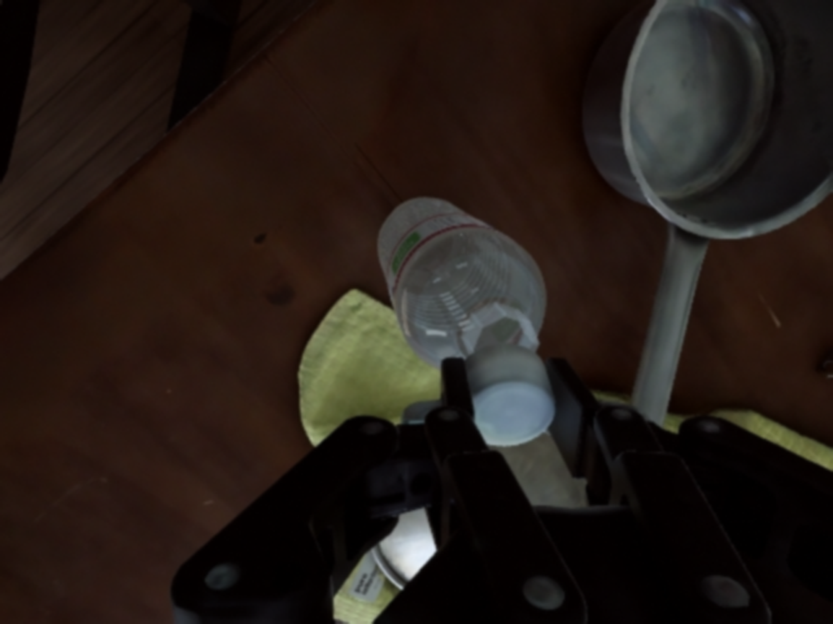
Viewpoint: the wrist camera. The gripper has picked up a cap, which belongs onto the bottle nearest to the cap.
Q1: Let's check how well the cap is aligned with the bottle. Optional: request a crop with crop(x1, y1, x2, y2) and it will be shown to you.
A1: crop(400, 280, 580, 460)
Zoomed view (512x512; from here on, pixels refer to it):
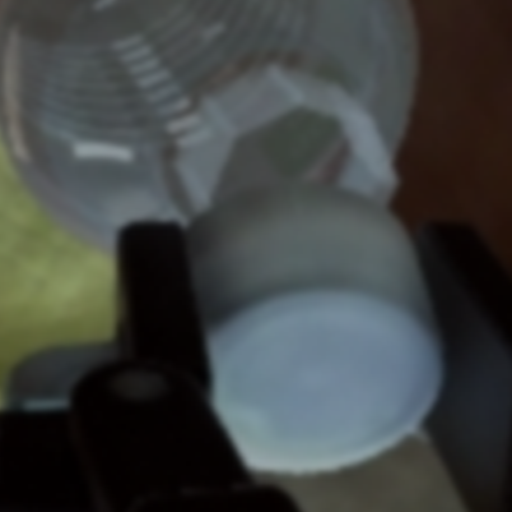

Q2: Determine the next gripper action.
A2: Tilt the cap's tail end 7 degrees right and 16 degrees up in the image, pivoting on its leading end. Shift the cap 3.7 mm right and 7.8 mm up in the image. Then guide it straight on.

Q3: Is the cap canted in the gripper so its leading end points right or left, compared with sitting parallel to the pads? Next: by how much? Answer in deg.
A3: 0 degrees

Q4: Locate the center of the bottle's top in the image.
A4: (299, 191)

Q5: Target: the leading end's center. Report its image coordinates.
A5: (286, 281)

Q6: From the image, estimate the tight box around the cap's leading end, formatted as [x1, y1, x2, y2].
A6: [157, 180, 415, 373]

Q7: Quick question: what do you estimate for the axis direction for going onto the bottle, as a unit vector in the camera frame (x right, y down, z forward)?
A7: [-0.13, -0.31, 0.94]

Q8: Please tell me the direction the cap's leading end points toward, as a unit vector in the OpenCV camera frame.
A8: [-0.02, -0.56, 0.83]

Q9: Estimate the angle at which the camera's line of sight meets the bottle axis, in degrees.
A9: 28 degrees

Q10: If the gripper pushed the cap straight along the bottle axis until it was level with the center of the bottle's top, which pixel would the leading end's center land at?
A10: (266, 252)

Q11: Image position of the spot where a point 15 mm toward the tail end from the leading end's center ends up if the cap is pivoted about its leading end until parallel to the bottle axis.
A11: (326, 342)
